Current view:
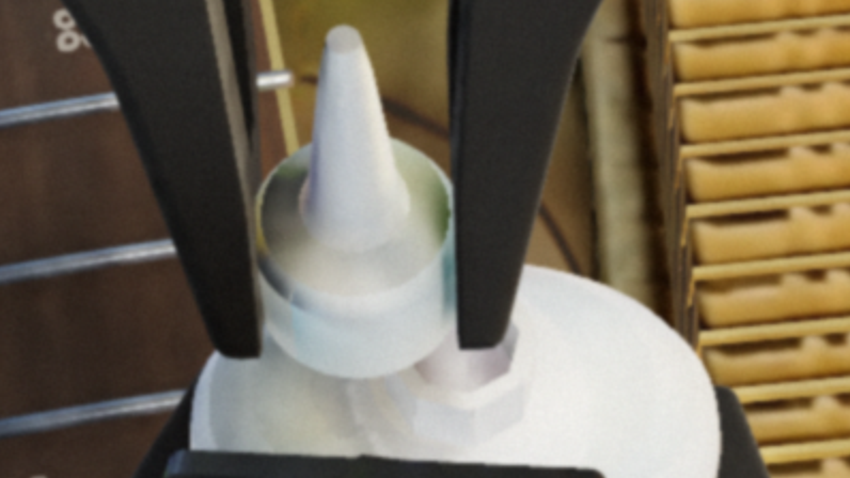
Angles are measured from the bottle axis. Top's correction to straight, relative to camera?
4° toward the camera.
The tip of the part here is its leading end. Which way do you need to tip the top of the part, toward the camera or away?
toward
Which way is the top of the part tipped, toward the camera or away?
away
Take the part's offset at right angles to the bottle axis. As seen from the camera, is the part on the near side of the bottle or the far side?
far
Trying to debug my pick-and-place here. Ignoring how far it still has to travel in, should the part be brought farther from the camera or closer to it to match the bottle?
Closer
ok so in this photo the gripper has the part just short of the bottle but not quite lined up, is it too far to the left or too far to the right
too far to the left
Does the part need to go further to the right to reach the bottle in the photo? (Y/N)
Y
